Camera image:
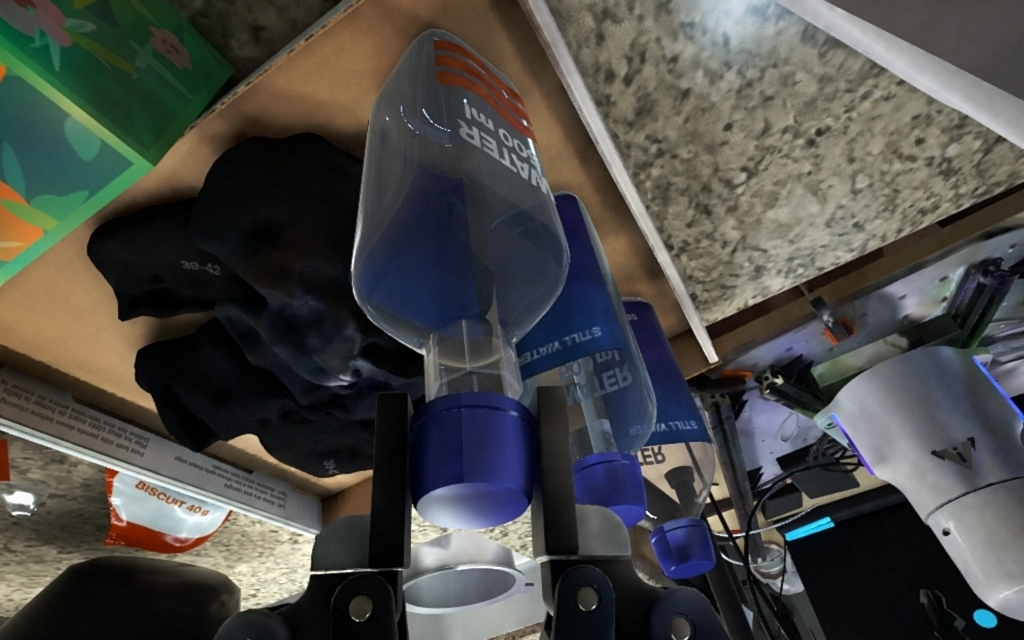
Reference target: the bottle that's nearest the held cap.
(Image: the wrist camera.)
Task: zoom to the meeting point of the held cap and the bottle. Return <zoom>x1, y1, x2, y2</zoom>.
<zoom>370, 320, 620, 570</zoom>
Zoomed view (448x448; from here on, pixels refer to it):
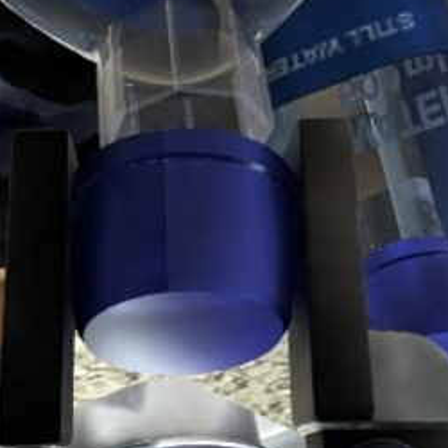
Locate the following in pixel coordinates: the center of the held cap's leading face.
(182, 187)
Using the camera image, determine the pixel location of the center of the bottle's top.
(188, 139)
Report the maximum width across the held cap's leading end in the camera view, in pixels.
225 px
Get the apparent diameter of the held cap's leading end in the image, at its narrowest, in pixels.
120 px
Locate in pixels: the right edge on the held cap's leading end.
(294, 180)
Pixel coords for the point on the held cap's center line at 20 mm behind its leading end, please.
(184, 324)
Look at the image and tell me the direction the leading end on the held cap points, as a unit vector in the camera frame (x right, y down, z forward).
[-0.06, -0.74, 0.67]
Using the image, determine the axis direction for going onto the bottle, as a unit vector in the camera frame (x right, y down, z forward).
[-0.15, -0.72, 0.68]
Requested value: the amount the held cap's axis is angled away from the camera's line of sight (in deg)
59°
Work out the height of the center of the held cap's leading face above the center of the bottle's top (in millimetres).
9.6 mm
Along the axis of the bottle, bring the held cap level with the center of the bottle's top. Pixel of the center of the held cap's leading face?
(176, 131)
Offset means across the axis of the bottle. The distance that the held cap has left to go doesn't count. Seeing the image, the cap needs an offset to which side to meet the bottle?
The right
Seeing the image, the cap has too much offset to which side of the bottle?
The left
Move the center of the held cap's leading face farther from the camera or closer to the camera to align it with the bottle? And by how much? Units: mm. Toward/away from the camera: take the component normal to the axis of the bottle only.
Farther, 2.5 mm
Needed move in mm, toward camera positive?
-2.5 mm
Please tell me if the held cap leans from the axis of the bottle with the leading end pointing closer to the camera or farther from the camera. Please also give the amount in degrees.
Closer, 1°
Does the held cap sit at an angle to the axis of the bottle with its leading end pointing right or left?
Right
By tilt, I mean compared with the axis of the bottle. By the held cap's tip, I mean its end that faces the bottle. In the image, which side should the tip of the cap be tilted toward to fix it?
Left
